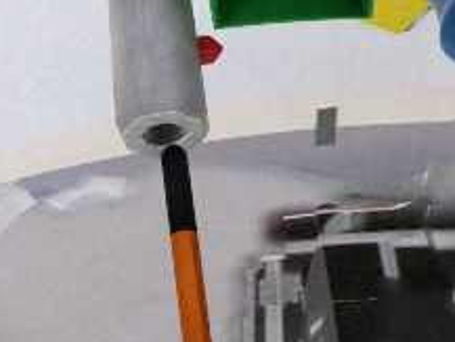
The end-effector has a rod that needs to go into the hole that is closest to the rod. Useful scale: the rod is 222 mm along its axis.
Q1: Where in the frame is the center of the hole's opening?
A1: [164, 136]
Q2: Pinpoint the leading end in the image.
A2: [172, 147]
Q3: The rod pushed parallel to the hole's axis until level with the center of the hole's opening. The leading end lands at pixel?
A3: [171, 139]
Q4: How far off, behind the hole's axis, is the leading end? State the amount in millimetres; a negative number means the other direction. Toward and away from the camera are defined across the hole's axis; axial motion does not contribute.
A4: 1.8
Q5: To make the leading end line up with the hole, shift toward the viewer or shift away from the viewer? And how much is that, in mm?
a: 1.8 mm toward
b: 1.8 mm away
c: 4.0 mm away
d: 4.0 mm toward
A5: a
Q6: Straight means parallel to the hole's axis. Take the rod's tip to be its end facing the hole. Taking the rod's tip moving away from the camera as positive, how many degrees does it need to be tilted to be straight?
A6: 2°
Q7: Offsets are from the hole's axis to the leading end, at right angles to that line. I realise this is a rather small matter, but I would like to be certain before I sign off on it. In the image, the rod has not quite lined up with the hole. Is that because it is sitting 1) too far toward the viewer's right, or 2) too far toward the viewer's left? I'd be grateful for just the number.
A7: 1
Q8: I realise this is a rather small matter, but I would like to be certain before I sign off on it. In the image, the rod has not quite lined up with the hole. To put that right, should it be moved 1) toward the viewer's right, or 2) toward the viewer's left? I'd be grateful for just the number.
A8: 2
